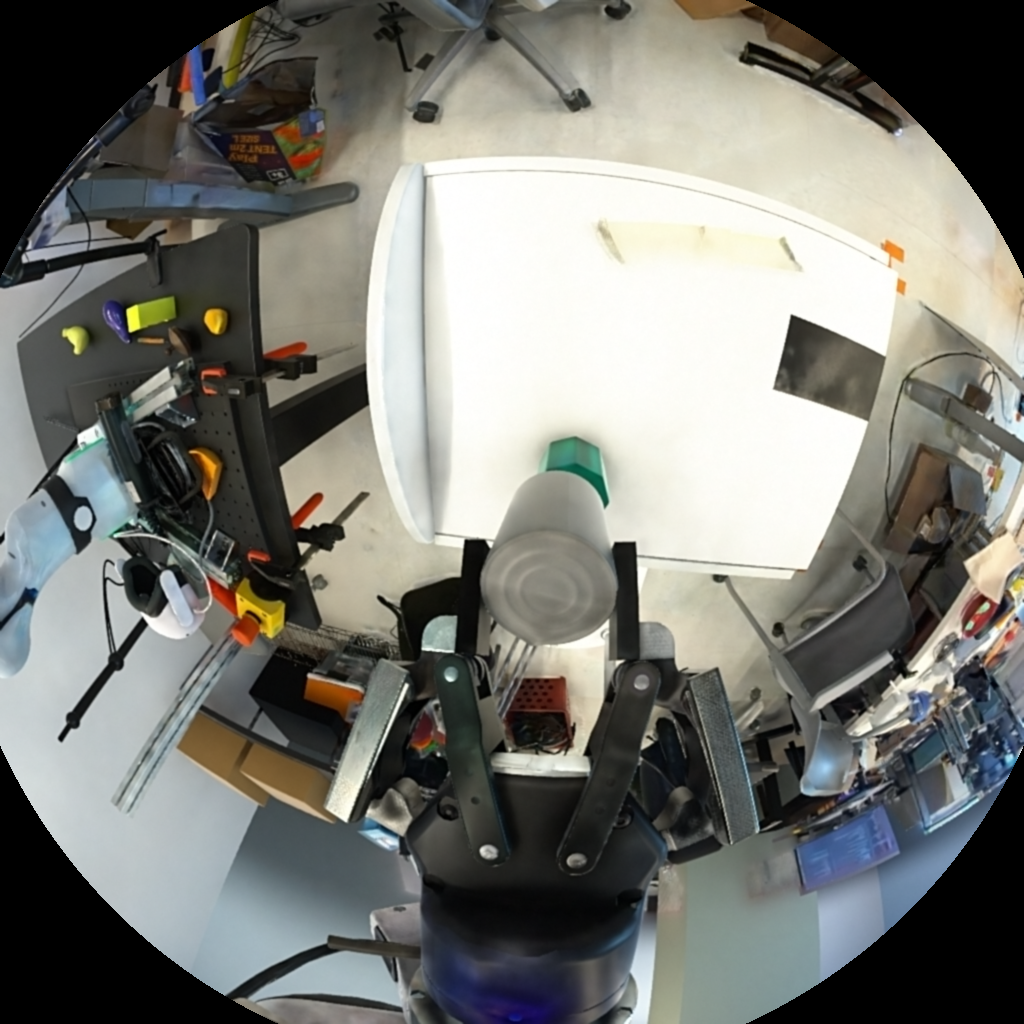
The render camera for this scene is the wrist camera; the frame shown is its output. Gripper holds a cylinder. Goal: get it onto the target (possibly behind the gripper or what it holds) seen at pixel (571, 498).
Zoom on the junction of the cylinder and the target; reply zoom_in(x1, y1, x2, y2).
zoom_in(380, 410, 730, 760)
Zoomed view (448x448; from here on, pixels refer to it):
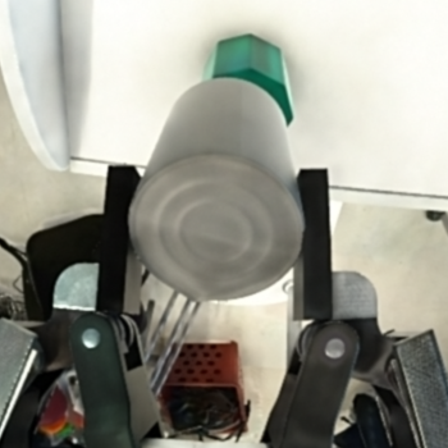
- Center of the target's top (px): (244, 113)
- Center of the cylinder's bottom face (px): (225, 135)
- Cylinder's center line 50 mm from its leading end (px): (218, 210)
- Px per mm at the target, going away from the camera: 2.1
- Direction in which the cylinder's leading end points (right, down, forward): [0.14, -0.38, 0.91]
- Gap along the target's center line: 30.9 mm
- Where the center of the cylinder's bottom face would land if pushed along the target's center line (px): (229, 95)
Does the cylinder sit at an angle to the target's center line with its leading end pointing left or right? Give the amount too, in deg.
0 degrees
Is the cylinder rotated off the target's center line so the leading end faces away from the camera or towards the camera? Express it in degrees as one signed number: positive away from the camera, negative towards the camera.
9
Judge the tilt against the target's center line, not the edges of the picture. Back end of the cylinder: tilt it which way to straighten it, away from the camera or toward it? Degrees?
Away from the camera, 9°
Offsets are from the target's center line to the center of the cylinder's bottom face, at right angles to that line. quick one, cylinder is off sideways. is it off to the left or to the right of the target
to the left
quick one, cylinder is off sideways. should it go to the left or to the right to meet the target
to the right
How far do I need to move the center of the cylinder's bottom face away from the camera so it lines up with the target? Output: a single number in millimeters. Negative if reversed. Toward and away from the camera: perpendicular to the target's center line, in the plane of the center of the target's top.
8.3
